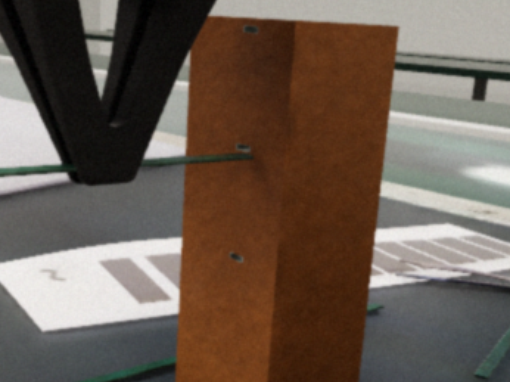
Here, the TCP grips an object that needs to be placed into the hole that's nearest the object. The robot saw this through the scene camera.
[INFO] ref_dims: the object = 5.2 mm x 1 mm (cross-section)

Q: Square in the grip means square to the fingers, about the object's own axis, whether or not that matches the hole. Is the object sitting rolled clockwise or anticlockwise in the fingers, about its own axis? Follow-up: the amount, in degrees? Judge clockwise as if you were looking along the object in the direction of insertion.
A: Unclear from this view: somewhere between 34° clockwise and 2° clockwise. A closer look or another angle would help.
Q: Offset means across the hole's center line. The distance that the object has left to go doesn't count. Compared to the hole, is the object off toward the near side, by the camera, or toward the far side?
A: Toward the near side, 2.7 mm.
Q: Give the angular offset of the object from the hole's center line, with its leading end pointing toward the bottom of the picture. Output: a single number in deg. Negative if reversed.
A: 0
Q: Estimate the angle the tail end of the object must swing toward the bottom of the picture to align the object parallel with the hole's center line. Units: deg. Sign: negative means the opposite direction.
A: 0
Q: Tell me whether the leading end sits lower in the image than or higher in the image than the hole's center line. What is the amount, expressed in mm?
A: 2.4 mm lower
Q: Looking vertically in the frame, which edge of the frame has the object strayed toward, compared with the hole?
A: The bottom edge
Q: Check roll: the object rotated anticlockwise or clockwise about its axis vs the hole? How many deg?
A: Hard to tell from this view: somewhere between 29° clockwise and 3° anticlockwise. A closer look or another angle would help.
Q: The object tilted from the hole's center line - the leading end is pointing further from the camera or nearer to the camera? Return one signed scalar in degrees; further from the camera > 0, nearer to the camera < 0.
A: 0
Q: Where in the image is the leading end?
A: (248,155)
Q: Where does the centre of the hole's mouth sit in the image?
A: (243,147)
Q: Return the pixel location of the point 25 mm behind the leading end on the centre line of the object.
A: (177,160)
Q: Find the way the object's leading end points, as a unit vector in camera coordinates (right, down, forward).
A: [0.80, -0.12, 0.59]
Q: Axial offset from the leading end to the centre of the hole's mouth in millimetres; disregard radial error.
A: 0.6 mm
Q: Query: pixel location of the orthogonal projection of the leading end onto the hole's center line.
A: (241,148)
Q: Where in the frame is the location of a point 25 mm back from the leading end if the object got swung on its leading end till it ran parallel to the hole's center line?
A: (177,161)
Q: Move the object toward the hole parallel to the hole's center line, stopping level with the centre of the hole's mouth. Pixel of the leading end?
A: (249,155)
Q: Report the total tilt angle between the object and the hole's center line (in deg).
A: 0
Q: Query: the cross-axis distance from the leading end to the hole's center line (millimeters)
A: 3.7
